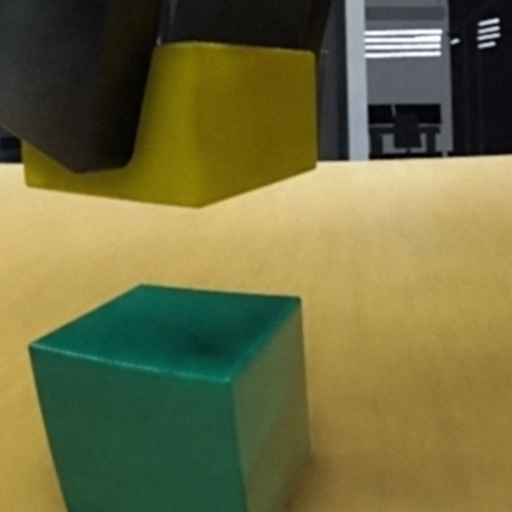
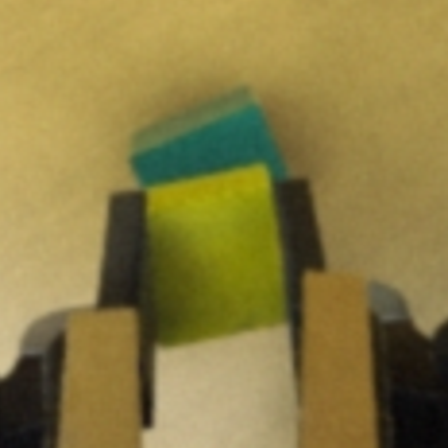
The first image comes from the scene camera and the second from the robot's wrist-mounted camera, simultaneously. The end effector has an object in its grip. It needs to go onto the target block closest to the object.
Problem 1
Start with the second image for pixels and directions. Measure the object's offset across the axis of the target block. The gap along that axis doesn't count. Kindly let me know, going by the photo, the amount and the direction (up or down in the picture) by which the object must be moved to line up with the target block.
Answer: Up, 4.9 mm

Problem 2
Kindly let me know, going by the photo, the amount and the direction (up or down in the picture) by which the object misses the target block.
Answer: Down, 4.9 mm

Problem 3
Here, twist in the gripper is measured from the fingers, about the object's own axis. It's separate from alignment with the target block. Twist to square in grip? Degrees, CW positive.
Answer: +6.2°

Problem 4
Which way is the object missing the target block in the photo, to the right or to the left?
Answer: It's missing it to the left.

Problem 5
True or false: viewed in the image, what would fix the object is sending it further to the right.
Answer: True

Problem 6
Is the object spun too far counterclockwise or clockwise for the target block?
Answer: Clockwise

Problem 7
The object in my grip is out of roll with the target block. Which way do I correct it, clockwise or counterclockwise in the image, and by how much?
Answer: Counterclockwise, by 10.8°.

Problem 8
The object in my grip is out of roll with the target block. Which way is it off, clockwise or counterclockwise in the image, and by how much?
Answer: Clockwise, by 10.8°.

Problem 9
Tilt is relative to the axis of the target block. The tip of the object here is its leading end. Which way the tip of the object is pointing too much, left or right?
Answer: It points too much to the right.

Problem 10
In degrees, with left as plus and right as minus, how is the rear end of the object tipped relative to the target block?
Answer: +1.7°

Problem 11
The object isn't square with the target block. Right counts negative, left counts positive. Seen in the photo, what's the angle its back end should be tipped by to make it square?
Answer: -1.7°
